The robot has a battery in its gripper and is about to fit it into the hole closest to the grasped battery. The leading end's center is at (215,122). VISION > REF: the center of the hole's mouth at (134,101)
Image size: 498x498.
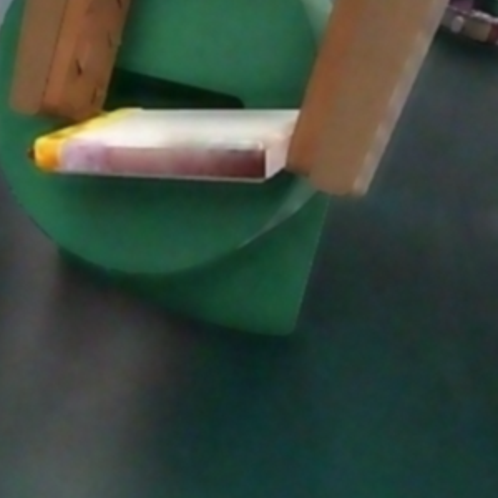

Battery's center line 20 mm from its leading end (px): (149,168)
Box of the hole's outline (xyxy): [39, 53, 241, 152]
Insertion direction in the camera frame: [0.49, -0.21, 0.85]
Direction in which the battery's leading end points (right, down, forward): [0.52, -0.40, 0.76]
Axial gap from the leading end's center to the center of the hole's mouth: 2.4 mm
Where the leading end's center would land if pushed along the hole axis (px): (220,121)
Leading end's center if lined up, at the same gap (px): (127,101)
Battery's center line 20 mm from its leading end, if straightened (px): (156,129)
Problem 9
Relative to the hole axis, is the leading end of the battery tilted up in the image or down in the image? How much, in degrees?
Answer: Up, 12 degrees
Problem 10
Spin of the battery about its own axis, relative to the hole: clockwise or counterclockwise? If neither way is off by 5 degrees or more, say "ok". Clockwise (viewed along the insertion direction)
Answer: Counterclockwise
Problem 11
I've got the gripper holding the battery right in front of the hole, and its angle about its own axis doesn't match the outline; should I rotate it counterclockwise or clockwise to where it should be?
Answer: Rotate it 13° clockwise.
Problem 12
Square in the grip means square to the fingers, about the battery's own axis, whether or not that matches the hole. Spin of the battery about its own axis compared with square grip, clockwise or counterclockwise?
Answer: Counterclockwise
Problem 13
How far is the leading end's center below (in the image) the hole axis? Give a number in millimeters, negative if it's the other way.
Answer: 3.4
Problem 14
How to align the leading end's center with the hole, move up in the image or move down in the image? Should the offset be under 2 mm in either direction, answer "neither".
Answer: Up
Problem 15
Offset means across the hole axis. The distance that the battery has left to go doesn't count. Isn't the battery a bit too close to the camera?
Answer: Yes
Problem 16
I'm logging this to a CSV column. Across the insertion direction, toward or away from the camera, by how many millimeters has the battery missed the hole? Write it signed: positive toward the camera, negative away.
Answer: 11.9
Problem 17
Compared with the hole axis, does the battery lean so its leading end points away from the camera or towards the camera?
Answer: Towards
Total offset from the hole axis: 12.4 mm
